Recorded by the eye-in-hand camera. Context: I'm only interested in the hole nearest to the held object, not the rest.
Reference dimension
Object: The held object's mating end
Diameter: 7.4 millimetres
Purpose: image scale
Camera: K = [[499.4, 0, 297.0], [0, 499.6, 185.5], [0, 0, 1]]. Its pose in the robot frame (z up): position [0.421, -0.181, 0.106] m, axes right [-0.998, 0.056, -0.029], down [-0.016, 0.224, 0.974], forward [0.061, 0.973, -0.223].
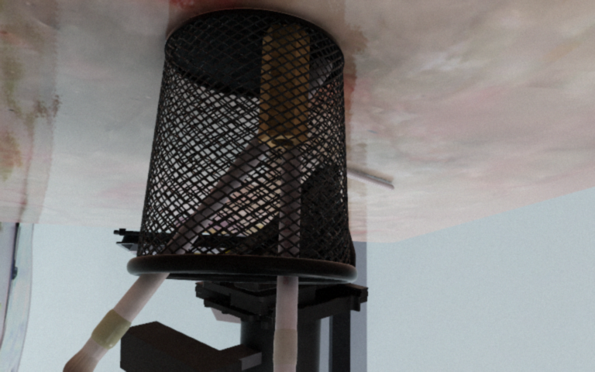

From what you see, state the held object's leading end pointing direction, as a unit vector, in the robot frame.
[0.02, 0.21, -0.98]

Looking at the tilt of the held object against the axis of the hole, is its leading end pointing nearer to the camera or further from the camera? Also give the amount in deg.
further, 12°

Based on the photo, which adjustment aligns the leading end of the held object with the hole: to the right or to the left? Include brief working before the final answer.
Leading end at (292, 147), hole at (282, 142)
Gap along the axis ≈ 0.8 mm
Pushed straight in, it lands at (292, 145)
Its miss has a component of 9.9 px to the right
Scale that way ≈ 2.65 px/mm
Offset = 9.9 / 2.65 = 3.7 mm
Answer: left

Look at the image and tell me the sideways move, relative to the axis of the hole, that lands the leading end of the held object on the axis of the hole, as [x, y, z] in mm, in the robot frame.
[3.4, -3.7, 0.0]

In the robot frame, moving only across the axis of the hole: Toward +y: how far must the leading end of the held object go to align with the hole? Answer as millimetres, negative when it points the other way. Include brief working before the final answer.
Move to the right ≈ -3.7 mm, along [-1.00, 0.09, 0.00]
Move further from the camera ≈ -3.4 mm, along [0.09, 1.00, 0.00]
y: -3.7 × 0.09 + -3.4 × 1.0 = -3.7 mm
Answer: -3.7

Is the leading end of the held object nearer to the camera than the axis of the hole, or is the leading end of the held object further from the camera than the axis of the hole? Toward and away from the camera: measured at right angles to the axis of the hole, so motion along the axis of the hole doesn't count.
further

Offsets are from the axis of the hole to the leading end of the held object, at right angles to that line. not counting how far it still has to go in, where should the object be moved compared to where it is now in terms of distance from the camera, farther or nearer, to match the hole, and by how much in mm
nearer, 3.4 mm

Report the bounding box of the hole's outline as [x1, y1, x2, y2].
[271, 138, 293, 145]

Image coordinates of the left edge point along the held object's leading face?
(284, 147)

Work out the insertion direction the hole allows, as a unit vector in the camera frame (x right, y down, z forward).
[0.03, -0.97, 0.22]

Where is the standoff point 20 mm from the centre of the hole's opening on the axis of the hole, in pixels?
(280, 194)

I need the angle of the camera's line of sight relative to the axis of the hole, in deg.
72°

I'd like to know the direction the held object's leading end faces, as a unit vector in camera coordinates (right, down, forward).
[0.02, -0.91, 0.42]

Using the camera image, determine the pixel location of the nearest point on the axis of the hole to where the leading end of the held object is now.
(282, 144)
